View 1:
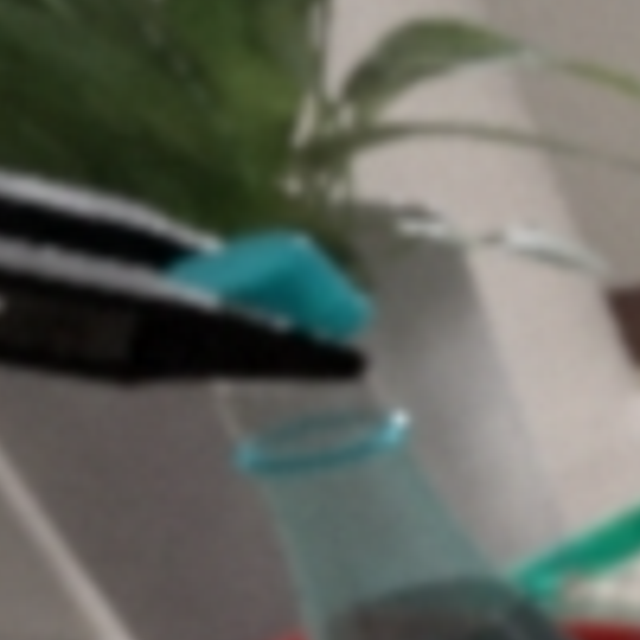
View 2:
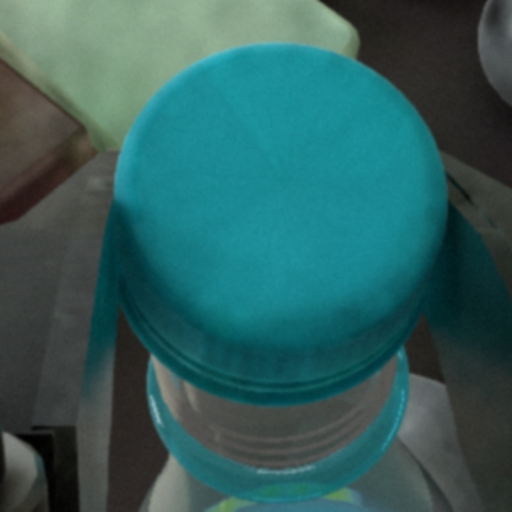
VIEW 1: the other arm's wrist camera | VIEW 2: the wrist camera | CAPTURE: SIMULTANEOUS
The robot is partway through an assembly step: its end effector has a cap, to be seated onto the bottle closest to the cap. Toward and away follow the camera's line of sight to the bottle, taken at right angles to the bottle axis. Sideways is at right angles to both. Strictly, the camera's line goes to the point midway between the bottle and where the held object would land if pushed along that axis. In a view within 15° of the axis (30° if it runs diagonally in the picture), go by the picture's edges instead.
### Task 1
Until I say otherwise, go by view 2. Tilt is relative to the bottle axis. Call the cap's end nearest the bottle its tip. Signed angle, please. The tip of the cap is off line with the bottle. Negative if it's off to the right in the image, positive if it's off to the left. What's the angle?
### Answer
4.9°
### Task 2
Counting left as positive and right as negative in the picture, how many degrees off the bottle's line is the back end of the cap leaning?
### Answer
-4.9°
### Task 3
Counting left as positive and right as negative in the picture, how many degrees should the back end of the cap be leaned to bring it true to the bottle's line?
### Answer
4.9°
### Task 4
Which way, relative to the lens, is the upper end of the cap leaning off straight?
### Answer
Toward the lens
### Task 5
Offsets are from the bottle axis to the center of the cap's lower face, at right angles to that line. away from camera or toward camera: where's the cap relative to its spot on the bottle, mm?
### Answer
away from camera, 3 mm
